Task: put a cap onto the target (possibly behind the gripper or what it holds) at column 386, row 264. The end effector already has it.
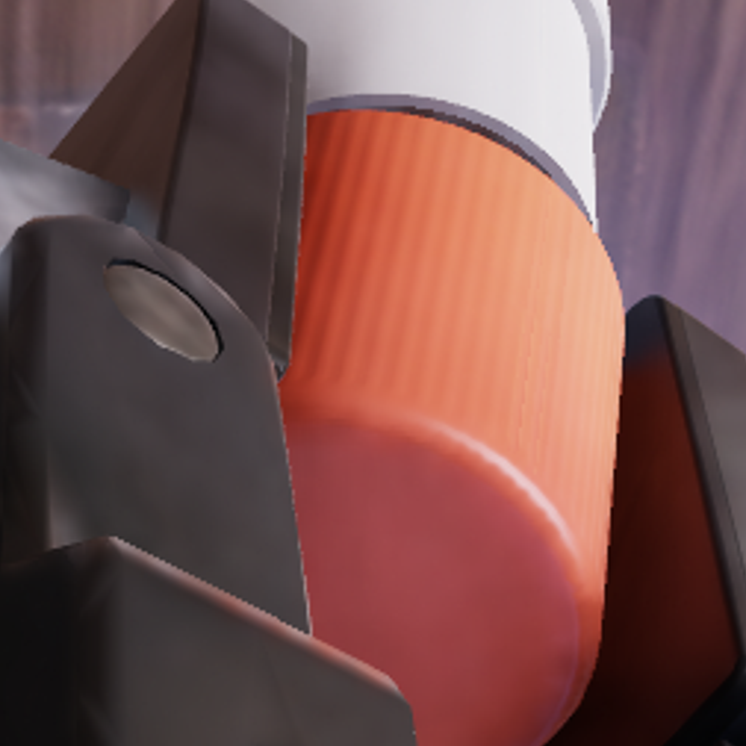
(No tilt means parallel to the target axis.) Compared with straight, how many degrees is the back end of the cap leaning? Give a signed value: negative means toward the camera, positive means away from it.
-6°
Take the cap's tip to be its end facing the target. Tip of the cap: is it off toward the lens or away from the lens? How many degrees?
Away from the lens, 6°
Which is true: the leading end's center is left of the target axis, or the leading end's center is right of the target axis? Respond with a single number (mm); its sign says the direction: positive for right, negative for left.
-0.4
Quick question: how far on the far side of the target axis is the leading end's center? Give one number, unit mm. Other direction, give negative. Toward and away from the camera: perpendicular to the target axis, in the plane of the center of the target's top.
-0.6
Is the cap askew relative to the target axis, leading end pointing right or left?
Right
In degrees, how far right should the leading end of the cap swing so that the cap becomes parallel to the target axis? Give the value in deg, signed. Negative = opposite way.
-5
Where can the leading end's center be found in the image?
[377, 321]
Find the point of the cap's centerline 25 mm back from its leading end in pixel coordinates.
[314, 626]
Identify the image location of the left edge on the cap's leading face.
[128, 299]
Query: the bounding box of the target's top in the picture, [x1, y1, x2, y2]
[171, 93, 597, 419]
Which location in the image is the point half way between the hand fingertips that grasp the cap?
[361, 303]
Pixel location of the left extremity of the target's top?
[169, 255]
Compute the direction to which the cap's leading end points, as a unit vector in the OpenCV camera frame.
[-0.02, -0.51, 0.86]
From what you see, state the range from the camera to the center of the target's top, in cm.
15.0 cm
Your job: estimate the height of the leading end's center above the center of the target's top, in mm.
5.6 mm
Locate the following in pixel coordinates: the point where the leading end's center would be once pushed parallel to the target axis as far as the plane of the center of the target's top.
[380, 256]
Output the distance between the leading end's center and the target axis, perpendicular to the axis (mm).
0.7 mm
